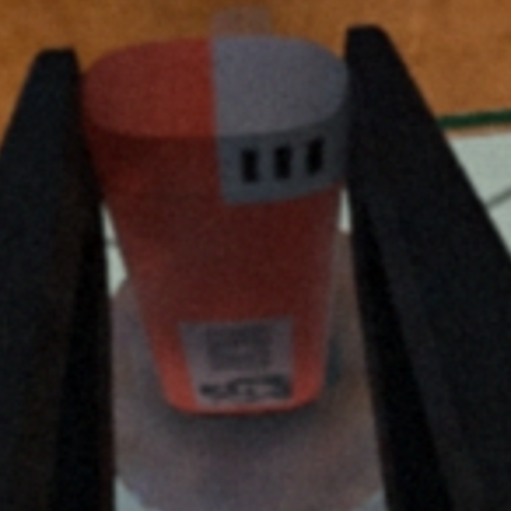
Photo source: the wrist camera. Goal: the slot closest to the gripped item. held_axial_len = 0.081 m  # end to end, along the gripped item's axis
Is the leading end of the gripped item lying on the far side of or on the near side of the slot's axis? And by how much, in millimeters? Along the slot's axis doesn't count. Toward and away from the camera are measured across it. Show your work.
Leading end at [243, 380], slot at [259, 366]
Gap along the axis ≈ 0.9 mm
Pushed straight in, it lands at [244, 382]
Its miss has a component of 12.2 px to the near side
Scale that way ≈ 6.07 px/mm
Offset = 12.2 / 6.07 = 2.0 mm
Final answer: Near side, 2.0 mm
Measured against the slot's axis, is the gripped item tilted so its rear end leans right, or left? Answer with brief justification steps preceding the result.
Leading end at [243, 380]
50 mm back along its center line: [229, 238]
If it were straight, that would be at [204, 241]
The difference has a component of 24.8 px right
At about 8.81 px/mm, that's 24.8 / 8.81 = 2.8 mm
Its rear end leans asin(2.8 / 50) = 3° that way, so its leading end points left
Final answer: Right
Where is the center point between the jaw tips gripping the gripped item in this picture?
[214, 71]
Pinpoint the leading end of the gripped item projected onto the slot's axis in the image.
[258, 364]
